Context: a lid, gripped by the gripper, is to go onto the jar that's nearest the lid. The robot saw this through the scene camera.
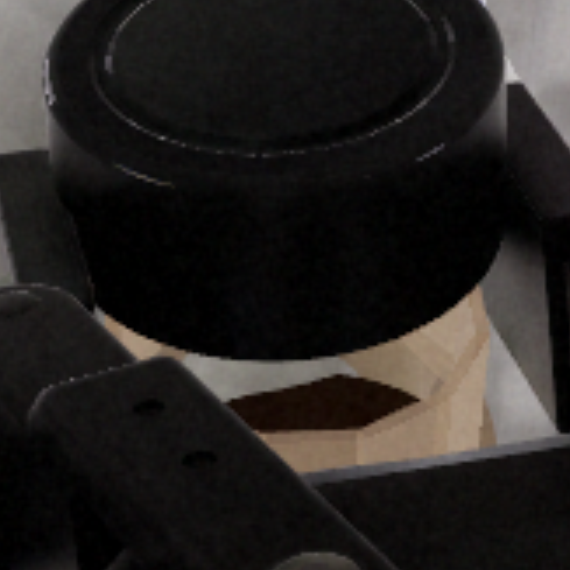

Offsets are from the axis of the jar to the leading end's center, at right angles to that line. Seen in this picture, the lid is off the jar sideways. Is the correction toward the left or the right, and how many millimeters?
Toward the right, 1.9 mm

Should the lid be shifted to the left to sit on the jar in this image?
No

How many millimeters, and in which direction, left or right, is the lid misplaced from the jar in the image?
1.9 mm, left

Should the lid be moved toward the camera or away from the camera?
toward the camera

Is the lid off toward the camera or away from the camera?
away from the camera

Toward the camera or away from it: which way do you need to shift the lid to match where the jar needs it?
Toward

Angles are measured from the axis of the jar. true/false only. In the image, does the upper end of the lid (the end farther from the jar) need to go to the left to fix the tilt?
false

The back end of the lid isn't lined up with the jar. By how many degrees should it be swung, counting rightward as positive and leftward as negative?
+4.5°

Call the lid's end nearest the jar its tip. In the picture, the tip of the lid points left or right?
right

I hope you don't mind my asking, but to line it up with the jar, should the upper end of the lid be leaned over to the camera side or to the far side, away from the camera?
Camera side
